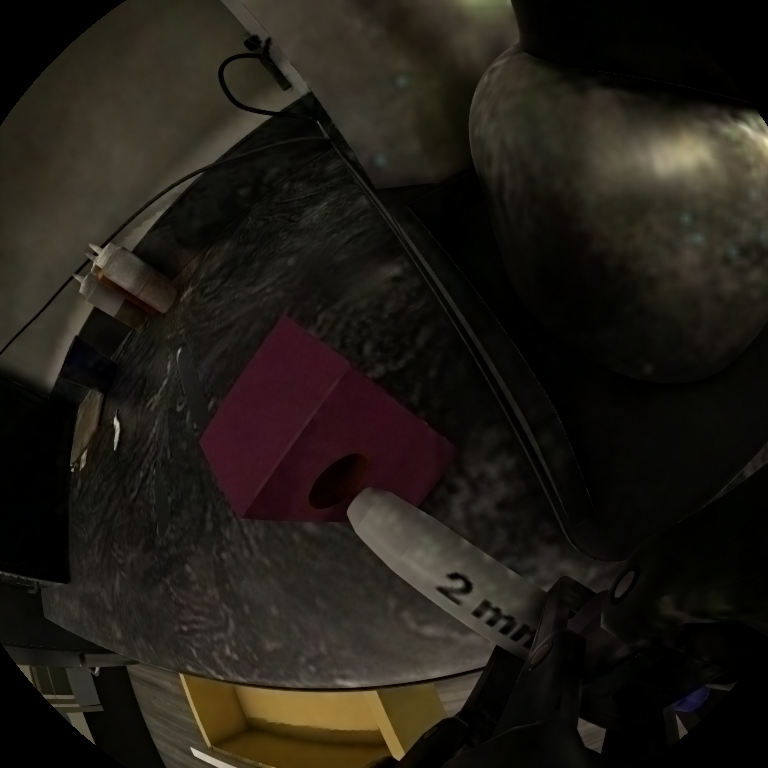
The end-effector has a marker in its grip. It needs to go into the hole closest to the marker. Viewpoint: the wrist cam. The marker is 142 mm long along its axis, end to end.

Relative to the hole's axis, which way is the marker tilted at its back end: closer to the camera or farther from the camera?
Farther

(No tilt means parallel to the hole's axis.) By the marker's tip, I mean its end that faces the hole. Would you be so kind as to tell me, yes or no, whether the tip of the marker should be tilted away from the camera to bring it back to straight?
Yes

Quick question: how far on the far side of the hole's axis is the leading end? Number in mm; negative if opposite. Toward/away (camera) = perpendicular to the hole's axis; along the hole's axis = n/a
3.4

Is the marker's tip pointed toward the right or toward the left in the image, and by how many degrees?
Toward the left, 6°

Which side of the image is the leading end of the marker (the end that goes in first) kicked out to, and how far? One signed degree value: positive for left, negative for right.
6°
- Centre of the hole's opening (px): (339, 482)
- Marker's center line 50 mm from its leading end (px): (500, 602)
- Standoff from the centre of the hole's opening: 6.8 mm
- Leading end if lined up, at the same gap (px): (354, 497)
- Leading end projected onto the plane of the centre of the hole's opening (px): (343, 485)
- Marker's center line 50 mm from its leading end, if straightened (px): (490, 620)
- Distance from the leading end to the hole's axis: 3.4 mm
